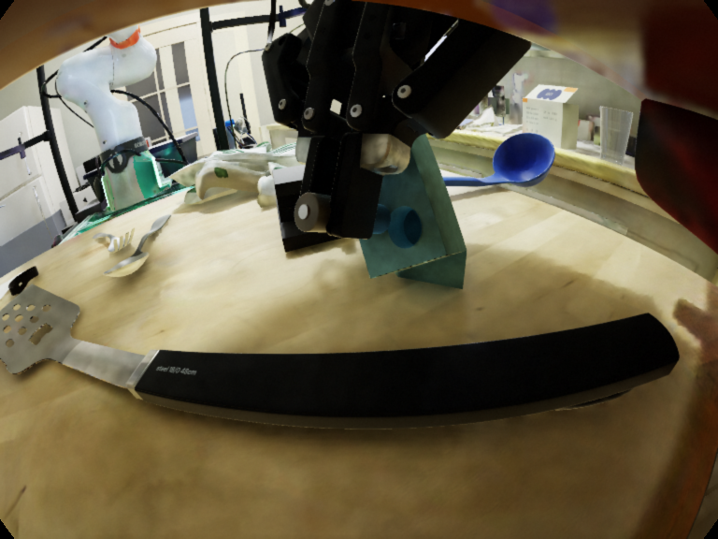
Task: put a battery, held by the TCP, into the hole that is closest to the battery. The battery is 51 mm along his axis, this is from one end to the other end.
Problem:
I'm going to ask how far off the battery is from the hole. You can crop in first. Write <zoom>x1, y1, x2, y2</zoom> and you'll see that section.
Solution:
<zoom>300, 130, 480, 310</zoom>
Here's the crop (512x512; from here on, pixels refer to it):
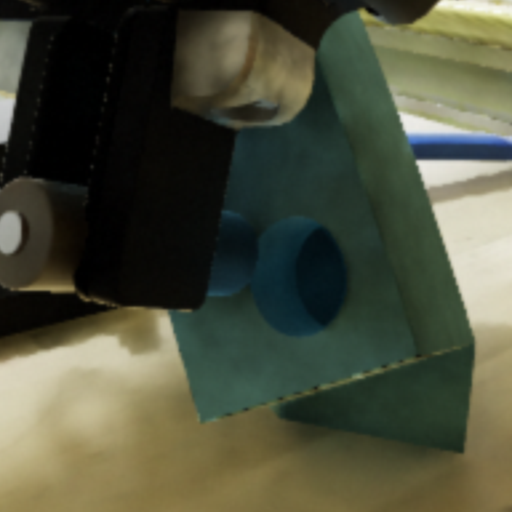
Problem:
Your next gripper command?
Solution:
Swing the battery's tail end 6 deg toward the bottom of the picture, pivoting on its leading end. Move the battery 3.9 mm toward the bottom of the picture and 12.8 mm to the near side. Then slide it straight in.
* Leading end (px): [228, 254]
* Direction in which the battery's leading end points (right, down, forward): [0.61, -0.04, 0.79]
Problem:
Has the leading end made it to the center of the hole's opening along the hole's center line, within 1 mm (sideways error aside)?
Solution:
Yes
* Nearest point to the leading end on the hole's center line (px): [295, 277]
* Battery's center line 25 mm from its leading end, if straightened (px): [132, 254]
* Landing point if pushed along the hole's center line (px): [230, 254]
